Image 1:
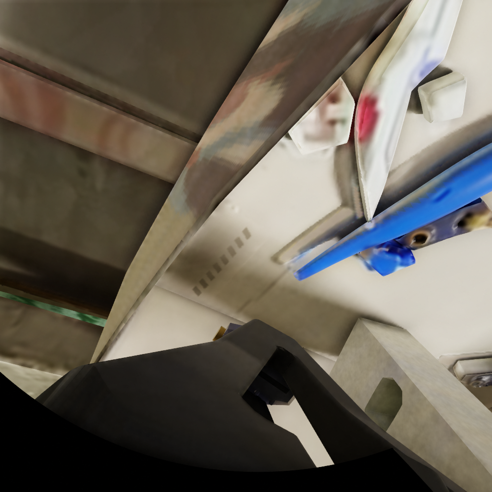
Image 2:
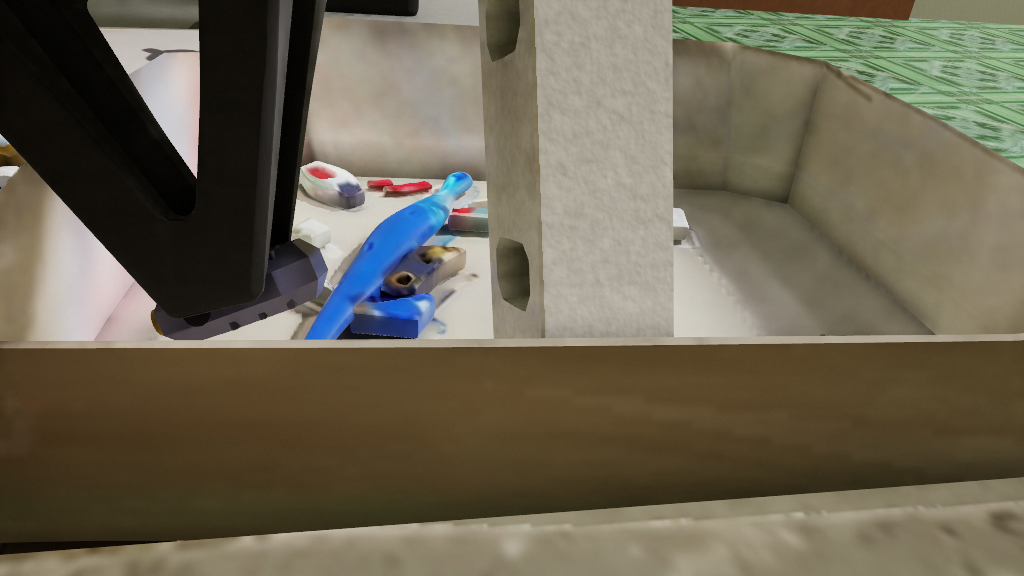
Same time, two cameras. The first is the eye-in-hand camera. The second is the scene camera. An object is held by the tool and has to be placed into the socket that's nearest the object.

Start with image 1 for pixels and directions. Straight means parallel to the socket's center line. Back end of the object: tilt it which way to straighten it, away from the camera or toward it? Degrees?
Toward the camera, 7°

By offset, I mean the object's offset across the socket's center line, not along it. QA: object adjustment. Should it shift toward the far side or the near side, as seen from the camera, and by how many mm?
Far side, 5.1 mm

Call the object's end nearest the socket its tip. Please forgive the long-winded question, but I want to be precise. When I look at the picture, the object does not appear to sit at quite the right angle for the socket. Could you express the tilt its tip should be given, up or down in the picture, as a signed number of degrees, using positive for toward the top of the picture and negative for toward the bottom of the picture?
+21°

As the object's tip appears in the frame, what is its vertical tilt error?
Tip tilted down

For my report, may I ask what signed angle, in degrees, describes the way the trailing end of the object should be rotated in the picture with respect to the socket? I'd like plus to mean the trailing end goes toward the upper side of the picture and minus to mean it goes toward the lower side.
-21°
